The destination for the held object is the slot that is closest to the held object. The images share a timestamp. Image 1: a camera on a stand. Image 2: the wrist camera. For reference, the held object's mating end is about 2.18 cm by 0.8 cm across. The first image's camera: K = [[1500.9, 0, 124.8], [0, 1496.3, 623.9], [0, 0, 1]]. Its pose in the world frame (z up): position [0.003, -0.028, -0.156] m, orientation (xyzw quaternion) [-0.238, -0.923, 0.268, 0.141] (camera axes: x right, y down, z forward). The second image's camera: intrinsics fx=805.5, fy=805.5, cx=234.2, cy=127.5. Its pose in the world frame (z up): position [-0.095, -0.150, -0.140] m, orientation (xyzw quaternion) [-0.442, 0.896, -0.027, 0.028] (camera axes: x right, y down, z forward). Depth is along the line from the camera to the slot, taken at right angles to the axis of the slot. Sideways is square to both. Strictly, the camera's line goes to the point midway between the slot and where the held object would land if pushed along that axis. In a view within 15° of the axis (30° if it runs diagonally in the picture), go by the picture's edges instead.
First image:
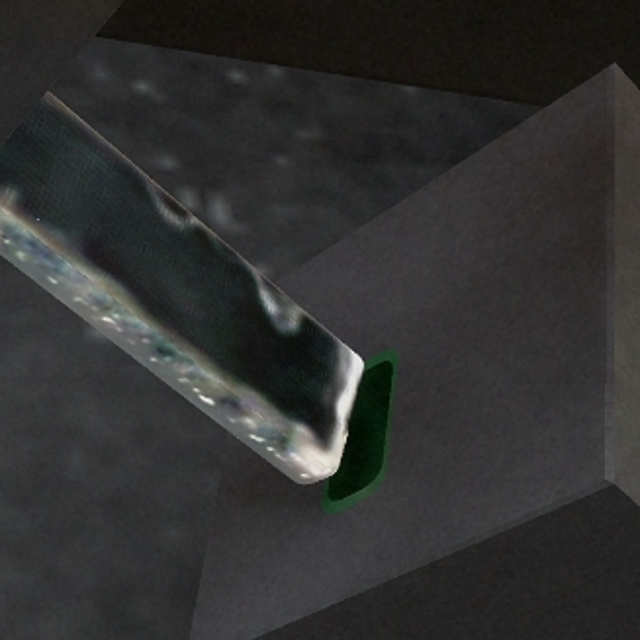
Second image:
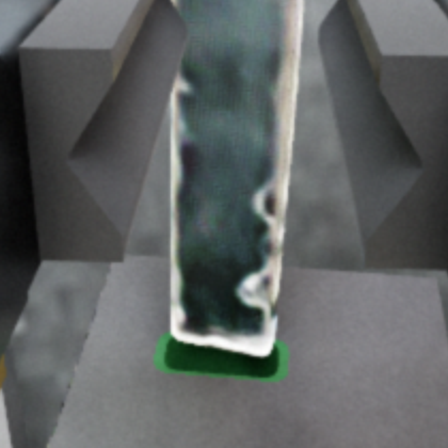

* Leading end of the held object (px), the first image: (339, 427)
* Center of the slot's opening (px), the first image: (360, 429)
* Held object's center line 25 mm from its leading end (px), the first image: (214, 326)
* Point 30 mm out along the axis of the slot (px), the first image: (211, 308)
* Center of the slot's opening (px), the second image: (221, 355)
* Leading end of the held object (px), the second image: (223, 340)
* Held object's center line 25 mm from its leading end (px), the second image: (226, 245)
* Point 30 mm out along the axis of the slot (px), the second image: (223, 241)
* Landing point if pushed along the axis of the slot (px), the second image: (223, 348)
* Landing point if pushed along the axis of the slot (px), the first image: (349, 435)
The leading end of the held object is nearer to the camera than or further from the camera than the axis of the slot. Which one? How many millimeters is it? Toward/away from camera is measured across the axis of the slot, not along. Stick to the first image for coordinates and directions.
1 mm further
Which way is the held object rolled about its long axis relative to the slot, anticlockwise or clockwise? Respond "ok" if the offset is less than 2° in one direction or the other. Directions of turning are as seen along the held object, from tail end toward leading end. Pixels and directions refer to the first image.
Clockwise
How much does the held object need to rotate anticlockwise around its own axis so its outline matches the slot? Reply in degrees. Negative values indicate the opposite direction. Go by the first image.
8
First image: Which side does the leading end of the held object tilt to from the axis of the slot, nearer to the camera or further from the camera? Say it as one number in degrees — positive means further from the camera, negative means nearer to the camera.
-1
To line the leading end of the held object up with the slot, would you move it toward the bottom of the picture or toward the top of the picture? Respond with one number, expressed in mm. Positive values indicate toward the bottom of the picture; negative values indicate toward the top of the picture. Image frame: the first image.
-2
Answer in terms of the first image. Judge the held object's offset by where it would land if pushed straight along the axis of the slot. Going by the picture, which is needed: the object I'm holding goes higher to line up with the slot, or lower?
higher
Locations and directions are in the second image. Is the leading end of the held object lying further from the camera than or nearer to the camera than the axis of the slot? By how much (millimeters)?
2 mm further
